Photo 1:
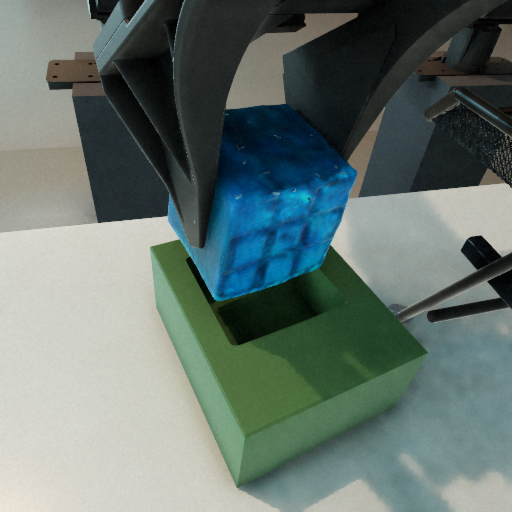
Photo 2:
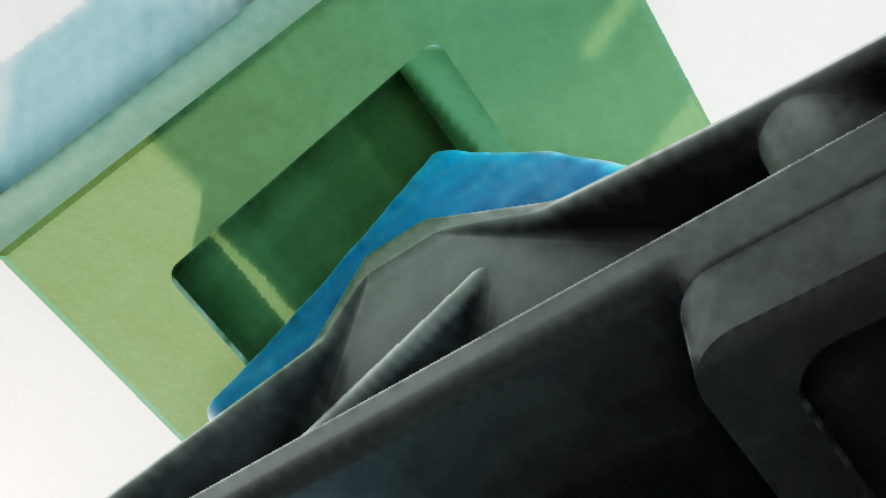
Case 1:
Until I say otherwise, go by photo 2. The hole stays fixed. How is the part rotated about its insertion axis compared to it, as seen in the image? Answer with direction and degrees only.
counterclockwise 3 degrees

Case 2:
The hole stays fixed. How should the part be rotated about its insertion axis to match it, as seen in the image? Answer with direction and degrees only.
clockwise 3 degrees

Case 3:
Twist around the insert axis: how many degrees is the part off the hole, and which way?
3°, counterclockwise

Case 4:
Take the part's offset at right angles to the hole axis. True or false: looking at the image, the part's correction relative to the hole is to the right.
True

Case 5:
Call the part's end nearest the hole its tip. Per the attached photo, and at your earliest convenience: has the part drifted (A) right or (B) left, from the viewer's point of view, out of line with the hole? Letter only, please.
B

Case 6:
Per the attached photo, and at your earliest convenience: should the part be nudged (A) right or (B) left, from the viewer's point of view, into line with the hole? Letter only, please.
A

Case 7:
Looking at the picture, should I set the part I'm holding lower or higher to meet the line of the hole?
higher

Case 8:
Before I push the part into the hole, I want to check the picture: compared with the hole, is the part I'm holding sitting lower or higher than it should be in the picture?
lower

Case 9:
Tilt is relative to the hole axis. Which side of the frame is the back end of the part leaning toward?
Right

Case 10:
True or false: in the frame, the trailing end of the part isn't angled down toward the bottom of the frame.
True

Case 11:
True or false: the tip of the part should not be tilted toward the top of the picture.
False

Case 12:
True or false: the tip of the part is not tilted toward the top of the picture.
True
